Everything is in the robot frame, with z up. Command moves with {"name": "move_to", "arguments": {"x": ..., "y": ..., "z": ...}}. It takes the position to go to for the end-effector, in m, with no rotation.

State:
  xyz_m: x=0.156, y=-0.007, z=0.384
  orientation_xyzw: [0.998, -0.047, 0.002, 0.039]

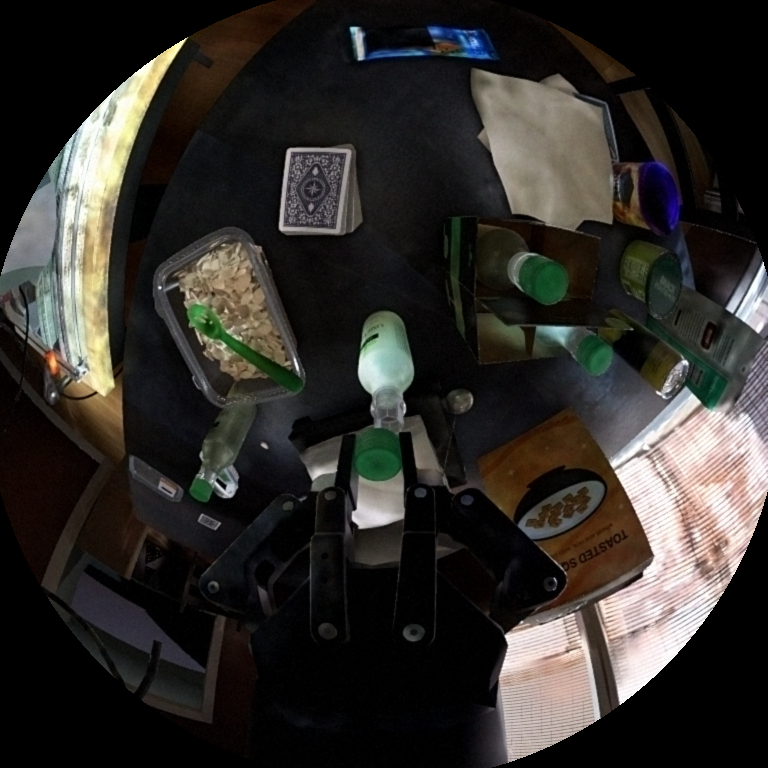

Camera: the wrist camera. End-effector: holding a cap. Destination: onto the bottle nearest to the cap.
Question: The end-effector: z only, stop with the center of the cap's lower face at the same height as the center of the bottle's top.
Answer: {"name": "move_to", "arguments": {"x": 0.156, "y": -0.007, "z": 0.356}}
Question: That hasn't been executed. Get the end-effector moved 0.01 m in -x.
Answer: {"name": "move_to", "arguments": {"x": 0.146, "y": -0.007, "z": 0.384}}
